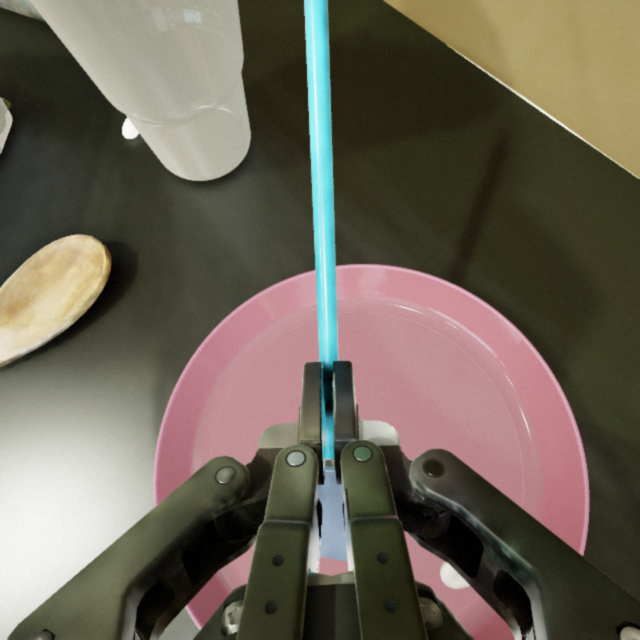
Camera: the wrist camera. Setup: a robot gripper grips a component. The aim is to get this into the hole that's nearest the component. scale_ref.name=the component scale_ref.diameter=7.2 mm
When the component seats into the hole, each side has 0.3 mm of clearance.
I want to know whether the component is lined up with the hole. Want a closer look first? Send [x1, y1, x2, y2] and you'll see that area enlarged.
[290, 370, 410, 490]
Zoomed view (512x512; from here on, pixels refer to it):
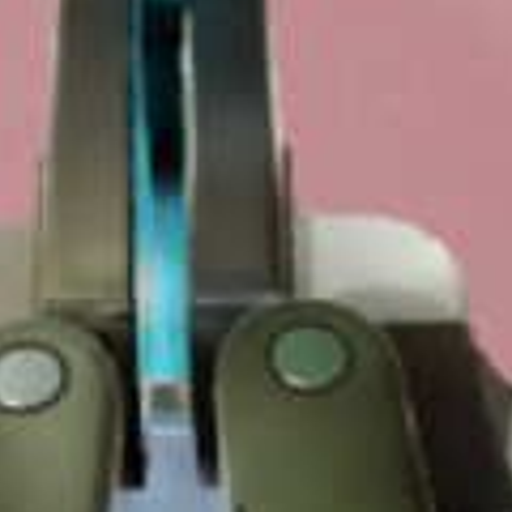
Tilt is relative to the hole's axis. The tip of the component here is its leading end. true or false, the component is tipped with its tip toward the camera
false
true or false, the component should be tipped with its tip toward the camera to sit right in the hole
true
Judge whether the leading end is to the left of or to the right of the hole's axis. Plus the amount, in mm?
0.2 mm right
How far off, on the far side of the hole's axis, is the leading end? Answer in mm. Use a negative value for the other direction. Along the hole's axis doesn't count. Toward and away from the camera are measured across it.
3.0
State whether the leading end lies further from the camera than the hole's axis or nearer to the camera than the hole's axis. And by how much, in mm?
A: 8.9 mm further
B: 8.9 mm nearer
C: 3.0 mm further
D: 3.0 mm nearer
C
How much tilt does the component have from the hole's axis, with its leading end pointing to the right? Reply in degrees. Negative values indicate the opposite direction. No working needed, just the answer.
0
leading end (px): (180, 363)
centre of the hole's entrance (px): (179, 396)
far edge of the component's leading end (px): (180, 342)
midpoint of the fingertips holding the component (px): (169, 53)
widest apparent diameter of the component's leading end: 77 px
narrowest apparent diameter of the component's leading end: 43 px
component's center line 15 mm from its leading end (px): (175, 216)
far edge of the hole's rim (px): (179, 381)
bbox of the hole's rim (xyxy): [137, 381, 222, 412]
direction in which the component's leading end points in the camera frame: [0.04, 0.97, 0.25]
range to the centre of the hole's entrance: 17.6 cm
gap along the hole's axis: 2.0 mm
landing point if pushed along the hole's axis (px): (181, 384)
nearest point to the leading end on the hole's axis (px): (179, 374)
